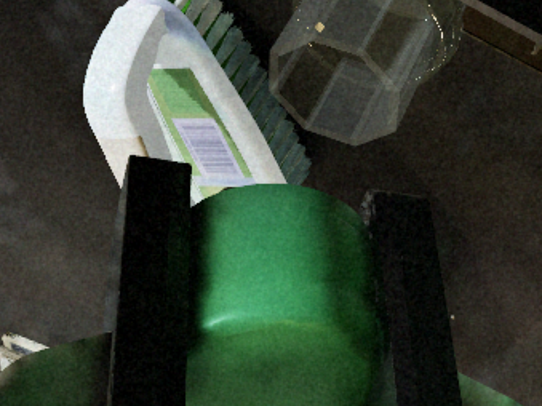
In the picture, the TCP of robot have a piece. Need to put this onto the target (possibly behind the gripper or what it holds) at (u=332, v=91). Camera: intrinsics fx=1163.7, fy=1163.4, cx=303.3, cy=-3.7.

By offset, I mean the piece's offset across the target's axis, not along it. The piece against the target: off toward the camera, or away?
away
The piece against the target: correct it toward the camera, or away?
toward the camera
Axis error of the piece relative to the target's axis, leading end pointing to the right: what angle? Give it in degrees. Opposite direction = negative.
-23
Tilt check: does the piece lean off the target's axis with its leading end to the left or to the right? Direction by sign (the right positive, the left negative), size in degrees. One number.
-23
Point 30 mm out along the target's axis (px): x=240, y=256
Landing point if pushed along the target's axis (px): x=344, y=109
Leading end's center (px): x=269, y=248
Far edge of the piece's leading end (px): x=242, y=307
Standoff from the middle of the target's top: 26 mm
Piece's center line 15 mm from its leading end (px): x=271, y=356
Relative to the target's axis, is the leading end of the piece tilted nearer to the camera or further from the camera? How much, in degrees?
Further, 8°
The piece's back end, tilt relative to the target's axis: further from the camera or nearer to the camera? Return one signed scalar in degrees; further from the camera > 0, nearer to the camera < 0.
-8
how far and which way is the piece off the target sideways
3 mm right
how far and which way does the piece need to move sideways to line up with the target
3 mm left
